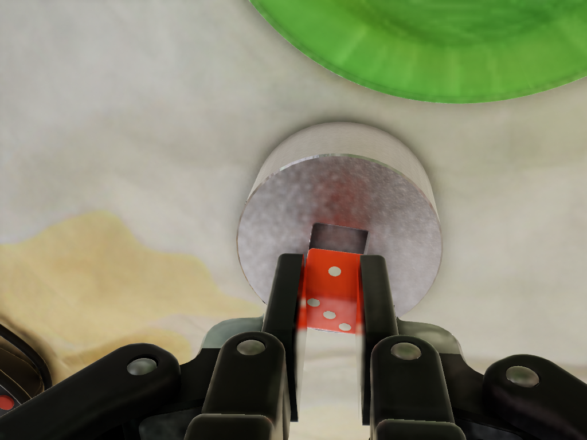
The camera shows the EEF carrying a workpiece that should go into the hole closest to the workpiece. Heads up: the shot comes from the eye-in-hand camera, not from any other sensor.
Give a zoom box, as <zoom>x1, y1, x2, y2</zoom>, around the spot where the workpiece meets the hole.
<zoom>230, 190, 400, 360</zoom>
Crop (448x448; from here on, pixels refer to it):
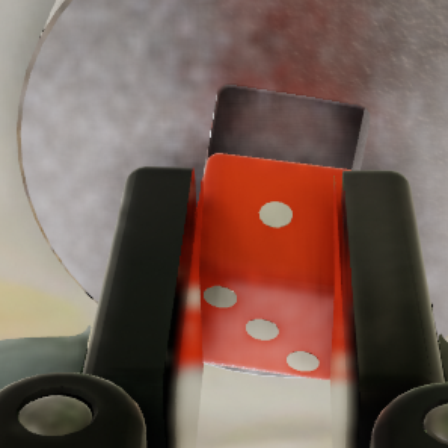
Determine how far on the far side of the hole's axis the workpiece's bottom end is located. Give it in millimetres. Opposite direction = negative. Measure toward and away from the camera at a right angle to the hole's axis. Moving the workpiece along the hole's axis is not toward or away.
0.1
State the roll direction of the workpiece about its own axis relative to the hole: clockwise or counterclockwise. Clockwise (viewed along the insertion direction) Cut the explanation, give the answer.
counterclockwise
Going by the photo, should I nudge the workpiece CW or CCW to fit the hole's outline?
Nudge it 5° CW.
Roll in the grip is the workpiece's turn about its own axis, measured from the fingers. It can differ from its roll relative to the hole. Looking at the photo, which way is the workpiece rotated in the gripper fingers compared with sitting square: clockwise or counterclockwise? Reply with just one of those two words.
clockwise
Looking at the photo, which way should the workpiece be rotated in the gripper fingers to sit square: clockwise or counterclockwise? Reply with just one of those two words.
counterclockwise
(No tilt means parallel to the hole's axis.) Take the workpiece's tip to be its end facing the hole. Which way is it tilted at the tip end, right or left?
right
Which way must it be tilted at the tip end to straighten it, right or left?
left
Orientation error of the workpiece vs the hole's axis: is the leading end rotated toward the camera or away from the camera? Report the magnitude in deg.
toward, 17°
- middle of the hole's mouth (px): (283, 161)
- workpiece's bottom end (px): (281, 207)
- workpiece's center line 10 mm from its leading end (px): (269, 284)
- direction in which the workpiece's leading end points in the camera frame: [0.17, -0.69, 0.71]
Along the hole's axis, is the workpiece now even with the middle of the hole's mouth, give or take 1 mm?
no
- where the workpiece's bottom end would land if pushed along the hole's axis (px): (285, 163)
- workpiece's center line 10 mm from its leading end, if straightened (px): (276, 261)
